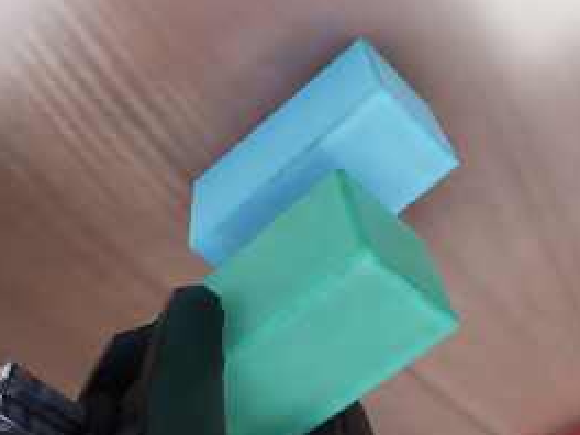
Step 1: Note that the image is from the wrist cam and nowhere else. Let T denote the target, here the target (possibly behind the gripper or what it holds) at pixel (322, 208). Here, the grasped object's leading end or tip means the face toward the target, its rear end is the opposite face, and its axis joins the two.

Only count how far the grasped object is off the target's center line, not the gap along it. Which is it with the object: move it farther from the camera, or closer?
Move it closer to the camera, 10 mm.
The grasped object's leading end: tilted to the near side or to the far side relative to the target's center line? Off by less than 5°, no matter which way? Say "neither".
neither
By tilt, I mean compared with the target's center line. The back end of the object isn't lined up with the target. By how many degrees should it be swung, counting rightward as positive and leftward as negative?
-2°
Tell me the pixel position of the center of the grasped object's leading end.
(279, 287)
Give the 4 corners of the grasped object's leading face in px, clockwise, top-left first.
(139, 326), (339, 162), (425, 239), (231, 385)
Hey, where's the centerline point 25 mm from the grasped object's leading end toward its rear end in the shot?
(292, 368)
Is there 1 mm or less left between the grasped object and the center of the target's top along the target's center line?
No
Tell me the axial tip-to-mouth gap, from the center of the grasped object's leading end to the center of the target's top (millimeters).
13 mm
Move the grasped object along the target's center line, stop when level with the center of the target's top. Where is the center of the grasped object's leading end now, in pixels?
(276, 250)
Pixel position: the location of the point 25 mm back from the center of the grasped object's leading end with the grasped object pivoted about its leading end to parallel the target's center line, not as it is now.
(287, 370)
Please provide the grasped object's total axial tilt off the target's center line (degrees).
2°
